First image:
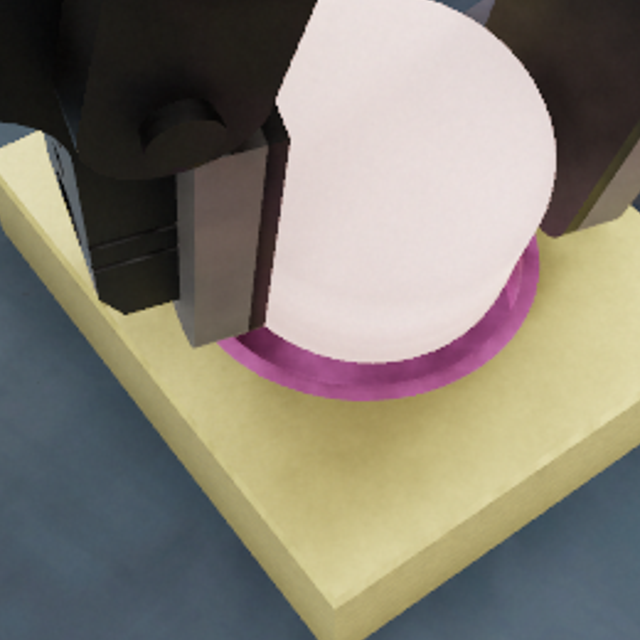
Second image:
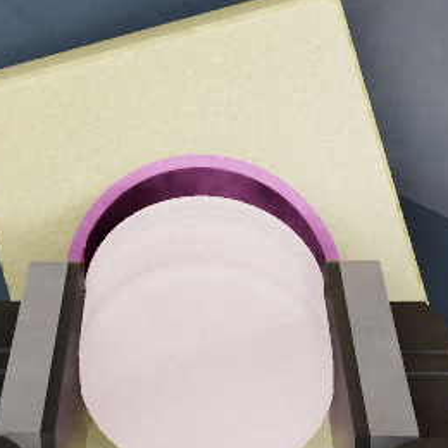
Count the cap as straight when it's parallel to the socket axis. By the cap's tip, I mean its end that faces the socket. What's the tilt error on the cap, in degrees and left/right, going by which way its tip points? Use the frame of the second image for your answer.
2° left
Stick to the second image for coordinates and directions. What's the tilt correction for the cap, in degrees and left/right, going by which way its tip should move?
2° right
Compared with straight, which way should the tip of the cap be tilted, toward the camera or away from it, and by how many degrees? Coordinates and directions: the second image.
Away from the camera, 16°
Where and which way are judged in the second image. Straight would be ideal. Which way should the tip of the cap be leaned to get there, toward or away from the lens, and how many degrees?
Away from the lens, 16°
